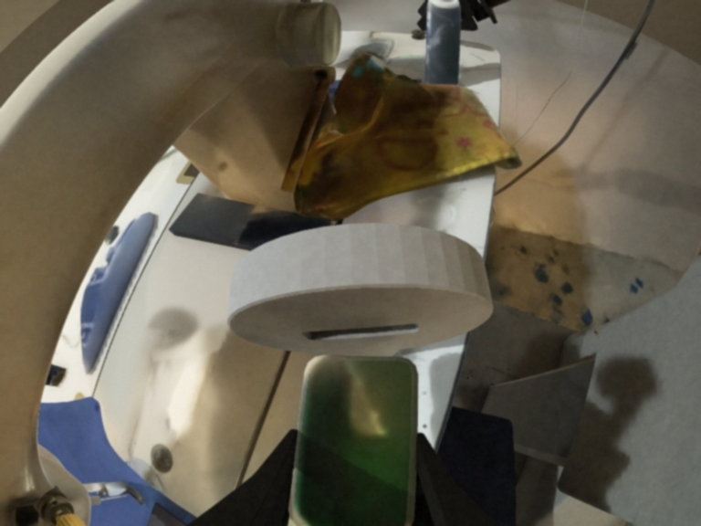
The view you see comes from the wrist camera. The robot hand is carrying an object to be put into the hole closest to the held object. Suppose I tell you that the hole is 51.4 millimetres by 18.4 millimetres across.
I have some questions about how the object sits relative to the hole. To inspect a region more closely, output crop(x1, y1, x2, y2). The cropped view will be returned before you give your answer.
crop(210, 176, 560, 526)
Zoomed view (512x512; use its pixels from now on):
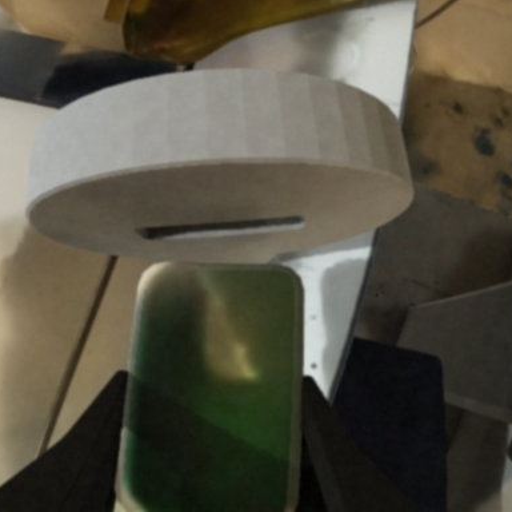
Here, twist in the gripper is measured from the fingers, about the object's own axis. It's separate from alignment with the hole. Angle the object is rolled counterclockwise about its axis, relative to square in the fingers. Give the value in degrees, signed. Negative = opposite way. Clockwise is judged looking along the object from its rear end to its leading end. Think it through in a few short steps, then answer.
Across its leading end, its midline runs from (156, 265) to (291, 268)
Square in the fingers, that would run from (155, 262) to (290, 270)
So it's rolled about 7° counterclockwise
So: +7
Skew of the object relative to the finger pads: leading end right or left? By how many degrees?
0°
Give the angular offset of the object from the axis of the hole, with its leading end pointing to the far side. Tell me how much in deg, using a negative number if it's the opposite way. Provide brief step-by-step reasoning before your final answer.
If it were straight, the object would be seen about 82° from end-on
It's seen about 73° from end-on
Its rear end leans 82 - 73 = 9° to the near side, so its leading end points to the far side
So: +9
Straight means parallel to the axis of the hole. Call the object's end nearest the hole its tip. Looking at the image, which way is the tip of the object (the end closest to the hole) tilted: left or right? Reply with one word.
right
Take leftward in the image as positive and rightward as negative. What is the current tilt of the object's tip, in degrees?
-6°
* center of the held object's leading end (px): (222, 267)
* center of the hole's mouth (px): (220, 229)
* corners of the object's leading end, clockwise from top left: (151, 258), (292, 261), (291, 274), (161, 272)
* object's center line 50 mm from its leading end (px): (210, 436)
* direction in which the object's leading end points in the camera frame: [0.07, -0.83, 0.56]
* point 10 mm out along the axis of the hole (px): (222, 261)
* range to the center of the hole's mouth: 14.6 cm
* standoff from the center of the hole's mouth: 11.7 mm
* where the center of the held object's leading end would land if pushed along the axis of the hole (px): (221, 229)
